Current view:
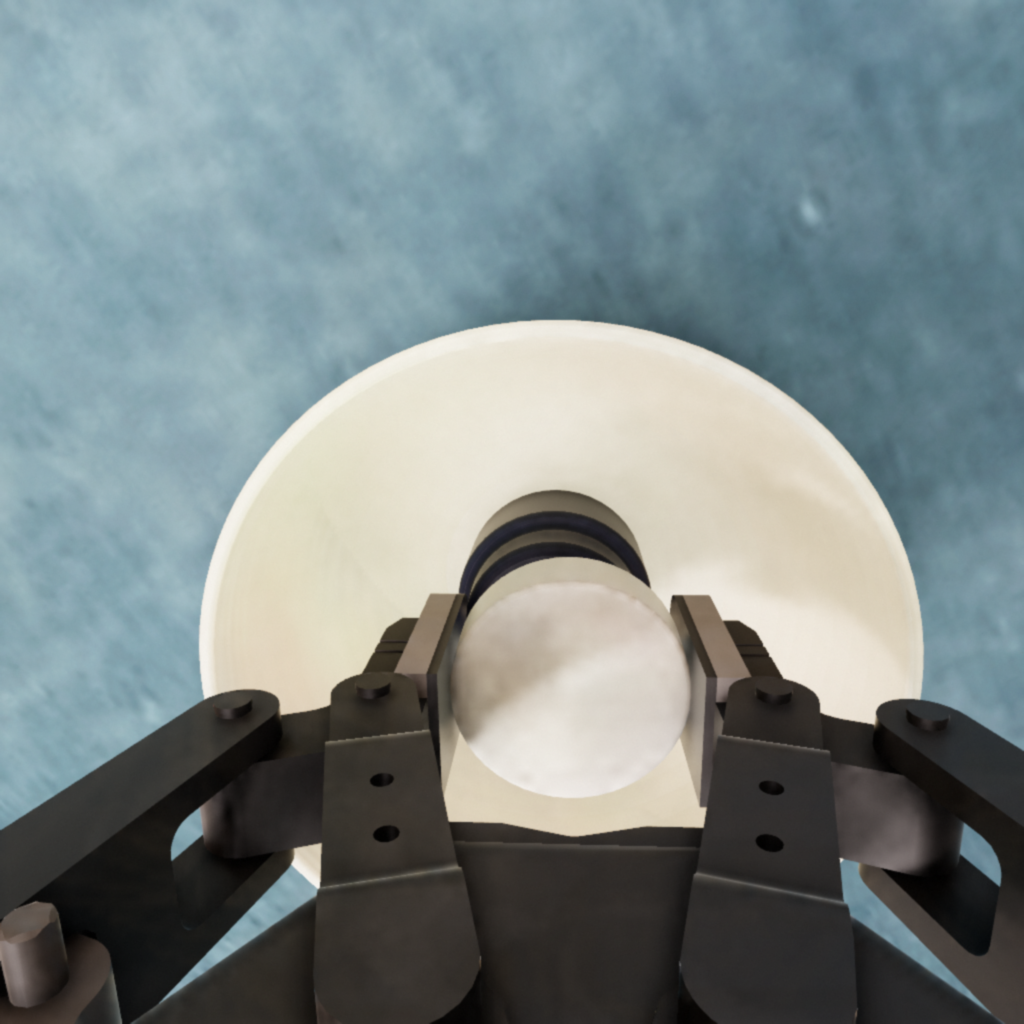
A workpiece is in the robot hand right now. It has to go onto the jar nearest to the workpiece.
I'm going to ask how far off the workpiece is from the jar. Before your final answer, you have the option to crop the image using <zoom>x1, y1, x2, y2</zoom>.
<zoom>370, 470, 780, 880</zoom>
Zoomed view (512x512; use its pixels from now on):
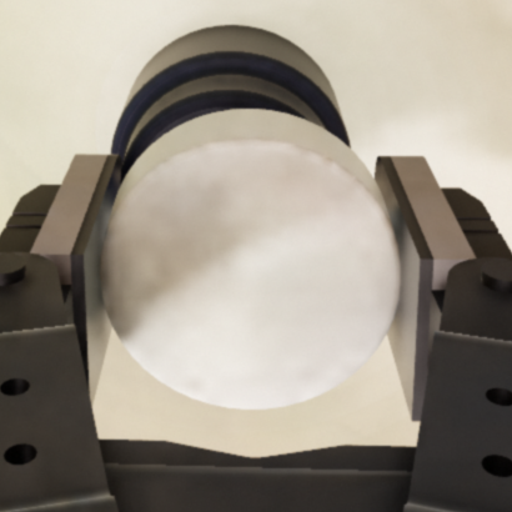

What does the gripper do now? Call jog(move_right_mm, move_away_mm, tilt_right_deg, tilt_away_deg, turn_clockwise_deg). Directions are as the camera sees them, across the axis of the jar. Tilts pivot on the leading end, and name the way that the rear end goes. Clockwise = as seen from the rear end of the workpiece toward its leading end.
jog(-2.9, -1.4, 0, 0, 0)

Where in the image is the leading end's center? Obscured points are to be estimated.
(248,238)

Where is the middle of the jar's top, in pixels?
(229,201)

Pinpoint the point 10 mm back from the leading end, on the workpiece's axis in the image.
(249,272)

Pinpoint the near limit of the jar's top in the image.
(229,94)

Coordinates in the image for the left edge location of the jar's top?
(118,199)

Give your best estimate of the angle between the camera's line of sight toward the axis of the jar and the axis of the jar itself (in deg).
24°

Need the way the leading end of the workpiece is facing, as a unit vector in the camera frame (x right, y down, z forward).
[0.06, -0.27, 0.96]

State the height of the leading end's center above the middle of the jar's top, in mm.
9.8 mm

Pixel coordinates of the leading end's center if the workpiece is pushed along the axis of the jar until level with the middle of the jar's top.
(248,209)
